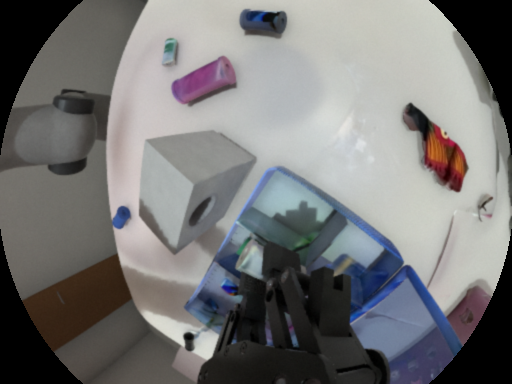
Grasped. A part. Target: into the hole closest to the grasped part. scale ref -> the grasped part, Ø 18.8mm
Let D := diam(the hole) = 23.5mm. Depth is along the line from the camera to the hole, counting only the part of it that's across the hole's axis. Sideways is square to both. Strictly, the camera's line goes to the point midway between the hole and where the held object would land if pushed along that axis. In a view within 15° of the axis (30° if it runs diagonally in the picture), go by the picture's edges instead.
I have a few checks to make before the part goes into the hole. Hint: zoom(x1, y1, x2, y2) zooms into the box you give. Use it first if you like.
zoom(150, 190, 280, 320)
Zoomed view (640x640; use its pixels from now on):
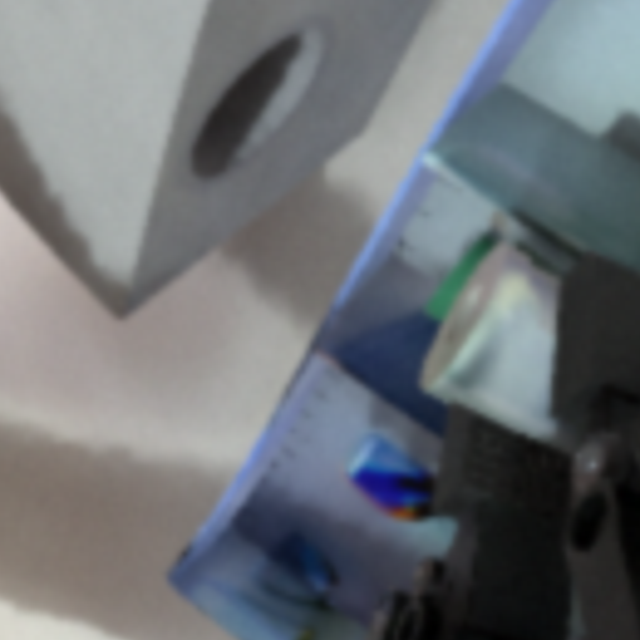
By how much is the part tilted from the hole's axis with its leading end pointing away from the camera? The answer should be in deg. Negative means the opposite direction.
-11
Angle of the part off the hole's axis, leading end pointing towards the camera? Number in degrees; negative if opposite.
+11
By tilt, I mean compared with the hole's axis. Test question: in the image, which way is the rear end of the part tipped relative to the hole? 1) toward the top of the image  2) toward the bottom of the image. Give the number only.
1
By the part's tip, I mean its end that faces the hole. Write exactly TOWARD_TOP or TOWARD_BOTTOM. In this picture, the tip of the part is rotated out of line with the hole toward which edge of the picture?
TOWARD_BOTTOM
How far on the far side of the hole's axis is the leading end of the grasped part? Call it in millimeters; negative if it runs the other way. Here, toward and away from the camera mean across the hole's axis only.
-4.9
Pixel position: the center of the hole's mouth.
(258, 106)
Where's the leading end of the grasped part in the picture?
(462, 315)
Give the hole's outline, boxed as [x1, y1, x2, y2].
[190, 29, 322, 179]
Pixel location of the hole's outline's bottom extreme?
(196, 178)
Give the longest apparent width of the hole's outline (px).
191
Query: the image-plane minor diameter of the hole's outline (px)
63
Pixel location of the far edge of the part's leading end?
(451, 307)
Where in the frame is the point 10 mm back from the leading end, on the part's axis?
(539, 356)
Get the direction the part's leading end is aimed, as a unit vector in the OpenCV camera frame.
[-0.85, -0.52, -0.06]
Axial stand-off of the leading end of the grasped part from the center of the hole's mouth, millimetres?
35.2 mm
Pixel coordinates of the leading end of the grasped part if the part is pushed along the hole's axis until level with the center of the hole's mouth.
(229, 118)
